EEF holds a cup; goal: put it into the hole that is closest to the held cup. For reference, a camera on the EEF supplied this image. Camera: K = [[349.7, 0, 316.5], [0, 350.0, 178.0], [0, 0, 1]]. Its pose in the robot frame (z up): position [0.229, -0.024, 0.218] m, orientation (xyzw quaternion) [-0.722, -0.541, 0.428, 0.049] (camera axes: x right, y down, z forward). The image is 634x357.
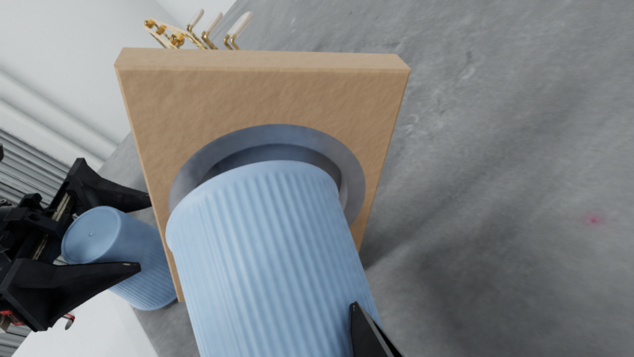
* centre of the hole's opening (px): (272, 207)
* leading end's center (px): (258, 220)
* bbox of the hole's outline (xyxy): [191, 143, 347, 256]
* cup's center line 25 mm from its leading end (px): (272, 264)
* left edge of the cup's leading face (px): (169, 245)
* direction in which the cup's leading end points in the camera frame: [-0.35, -0.73, 0.58]
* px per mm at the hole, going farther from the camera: 1.3
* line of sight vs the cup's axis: 57 deg
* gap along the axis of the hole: 20 mm
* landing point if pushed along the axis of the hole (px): (254, 193)
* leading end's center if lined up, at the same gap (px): (277, 234)
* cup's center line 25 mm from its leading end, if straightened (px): (263, 261)
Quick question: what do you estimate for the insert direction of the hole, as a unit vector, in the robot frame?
[-0.98, -0.20, 0.00]
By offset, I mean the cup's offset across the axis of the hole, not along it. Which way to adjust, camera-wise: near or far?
Far.
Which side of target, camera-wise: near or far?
Near.
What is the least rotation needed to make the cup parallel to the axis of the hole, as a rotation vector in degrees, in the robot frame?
[3, -13, -1]
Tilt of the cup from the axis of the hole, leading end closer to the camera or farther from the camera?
closer
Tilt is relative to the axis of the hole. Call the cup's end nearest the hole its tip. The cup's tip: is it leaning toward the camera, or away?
toward
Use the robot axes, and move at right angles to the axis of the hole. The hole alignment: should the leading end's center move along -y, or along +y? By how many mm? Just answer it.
0 mm
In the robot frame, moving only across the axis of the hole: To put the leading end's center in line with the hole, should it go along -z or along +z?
-z
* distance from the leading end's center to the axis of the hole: 16 mm
